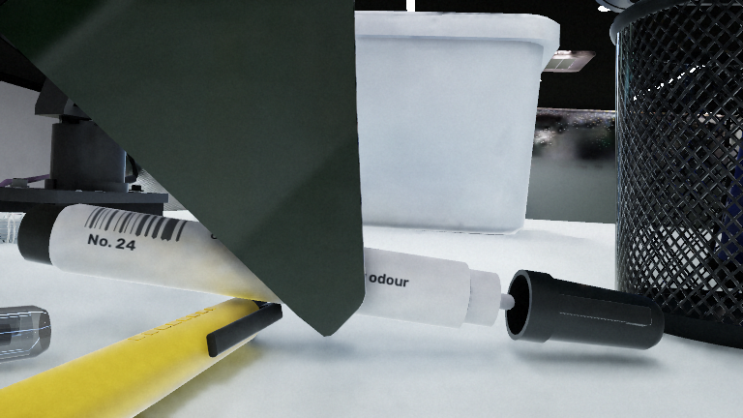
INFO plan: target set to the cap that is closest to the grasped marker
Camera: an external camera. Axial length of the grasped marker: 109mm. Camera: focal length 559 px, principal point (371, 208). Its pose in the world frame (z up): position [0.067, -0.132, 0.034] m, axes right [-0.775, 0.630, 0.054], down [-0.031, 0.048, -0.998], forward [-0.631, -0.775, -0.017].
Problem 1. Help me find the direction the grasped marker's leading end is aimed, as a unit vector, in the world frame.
[-0.83, 0.55, -0.11]
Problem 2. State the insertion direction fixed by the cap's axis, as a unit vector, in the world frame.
[-0.82, 0.56, -0.11]
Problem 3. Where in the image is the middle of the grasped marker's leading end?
(514, 303)
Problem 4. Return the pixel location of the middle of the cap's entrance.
(517, 304)
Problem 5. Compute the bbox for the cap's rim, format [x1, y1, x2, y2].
[506, 274, 529, 334]
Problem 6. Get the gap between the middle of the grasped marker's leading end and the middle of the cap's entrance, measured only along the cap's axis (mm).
0.7 mm
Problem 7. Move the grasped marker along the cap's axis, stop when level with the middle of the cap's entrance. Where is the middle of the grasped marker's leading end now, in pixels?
(517, 303)
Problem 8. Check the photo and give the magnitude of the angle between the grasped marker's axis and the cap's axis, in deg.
1°
